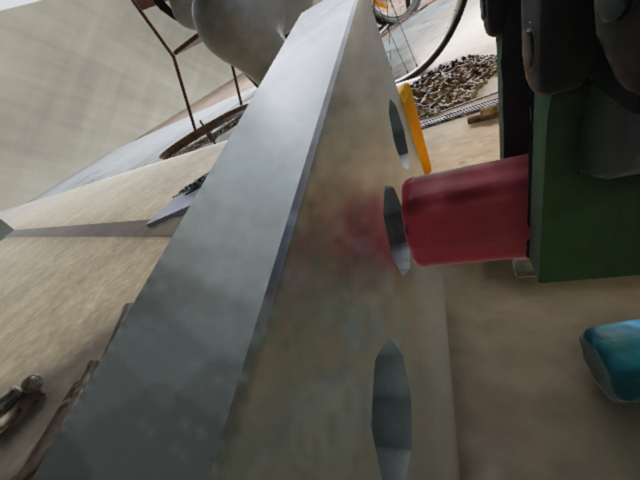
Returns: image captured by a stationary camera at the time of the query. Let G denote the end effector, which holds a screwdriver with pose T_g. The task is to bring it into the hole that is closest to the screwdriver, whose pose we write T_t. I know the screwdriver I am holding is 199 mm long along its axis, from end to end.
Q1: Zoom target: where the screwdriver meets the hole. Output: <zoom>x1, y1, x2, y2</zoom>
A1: <zoom>330, 100, 570, 340</zoom>
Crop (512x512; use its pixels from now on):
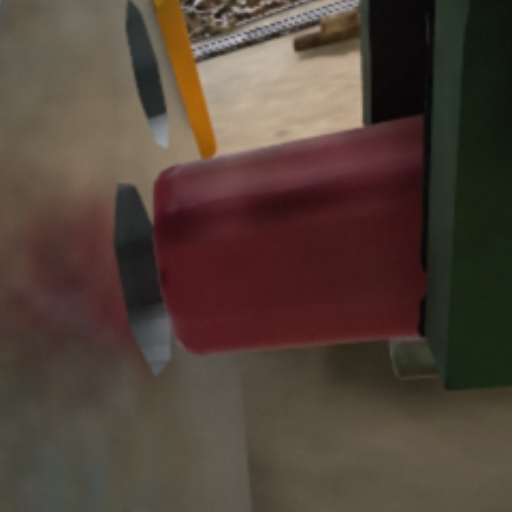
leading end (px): [166, 263]
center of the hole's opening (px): [145, 276]
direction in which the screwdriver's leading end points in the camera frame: [-0.91, 0.13, 0.40]
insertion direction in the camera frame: [-0.88, 0.16, 0.45]
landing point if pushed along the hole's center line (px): [141, 267]
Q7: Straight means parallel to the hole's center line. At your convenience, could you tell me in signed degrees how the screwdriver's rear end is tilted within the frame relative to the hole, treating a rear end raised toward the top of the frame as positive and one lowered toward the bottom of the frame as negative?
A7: -2°
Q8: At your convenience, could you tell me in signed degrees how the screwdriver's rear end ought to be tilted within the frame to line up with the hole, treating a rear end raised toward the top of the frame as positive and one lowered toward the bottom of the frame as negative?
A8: +2°
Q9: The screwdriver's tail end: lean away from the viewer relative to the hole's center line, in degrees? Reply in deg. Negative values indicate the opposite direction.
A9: 3
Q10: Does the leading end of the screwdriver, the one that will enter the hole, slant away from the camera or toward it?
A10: toward
